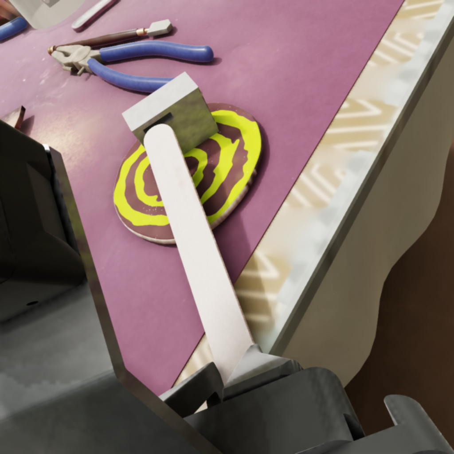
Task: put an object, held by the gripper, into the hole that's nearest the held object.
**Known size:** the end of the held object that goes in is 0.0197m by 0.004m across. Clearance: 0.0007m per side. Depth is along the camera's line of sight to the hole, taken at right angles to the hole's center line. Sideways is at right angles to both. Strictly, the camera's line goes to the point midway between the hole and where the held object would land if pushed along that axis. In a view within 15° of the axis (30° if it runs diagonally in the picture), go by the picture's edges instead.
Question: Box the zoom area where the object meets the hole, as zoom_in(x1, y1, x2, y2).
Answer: zoom_in(90, 60, 230, 200)
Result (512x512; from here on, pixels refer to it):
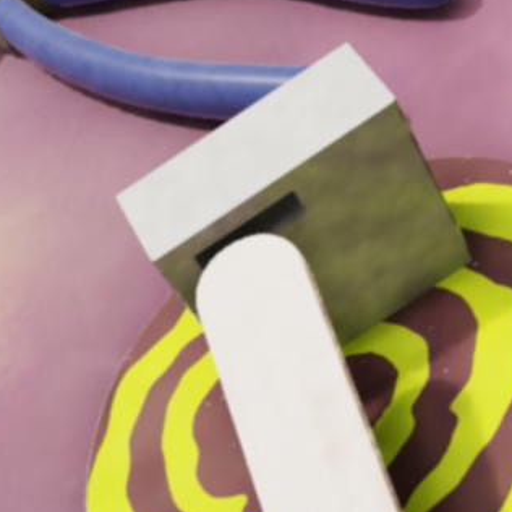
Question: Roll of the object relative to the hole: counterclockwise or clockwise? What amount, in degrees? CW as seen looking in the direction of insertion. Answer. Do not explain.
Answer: 2.0° counterclockwise
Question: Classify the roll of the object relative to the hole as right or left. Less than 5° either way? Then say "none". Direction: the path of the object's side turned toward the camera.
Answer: none
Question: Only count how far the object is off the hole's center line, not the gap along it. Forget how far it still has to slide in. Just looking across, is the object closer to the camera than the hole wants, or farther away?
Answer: closer
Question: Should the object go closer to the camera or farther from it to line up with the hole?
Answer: Farther
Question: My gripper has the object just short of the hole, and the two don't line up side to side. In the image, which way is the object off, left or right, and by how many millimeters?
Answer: Left, 2.8 mm
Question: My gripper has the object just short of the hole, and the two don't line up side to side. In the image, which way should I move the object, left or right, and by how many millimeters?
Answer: Right, 2.8 mm
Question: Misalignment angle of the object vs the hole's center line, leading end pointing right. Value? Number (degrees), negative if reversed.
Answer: 10.3
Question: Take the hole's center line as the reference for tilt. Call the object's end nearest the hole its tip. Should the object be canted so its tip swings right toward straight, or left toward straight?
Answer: Left
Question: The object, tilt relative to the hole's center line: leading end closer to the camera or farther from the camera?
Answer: closer
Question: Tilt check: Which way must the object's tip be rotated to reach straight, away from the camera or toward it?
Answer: The tip must be rotated 10.7° away from the camera.
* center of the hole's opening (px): (250, 235)
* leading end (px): (239, 248)
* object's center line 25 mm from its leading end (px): (279, 362)
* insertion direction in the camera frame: [-0.45, -0.68, 0.58]
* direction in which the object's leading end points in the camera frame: [-0.34, -0.84, 0.42]
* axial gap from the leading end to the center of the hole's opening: 4.2 mm
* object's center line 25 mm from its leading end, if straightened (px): (292, 331)
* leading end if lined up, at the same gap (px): (258, 248)
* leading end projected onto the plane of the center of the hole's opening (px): (231, 235)
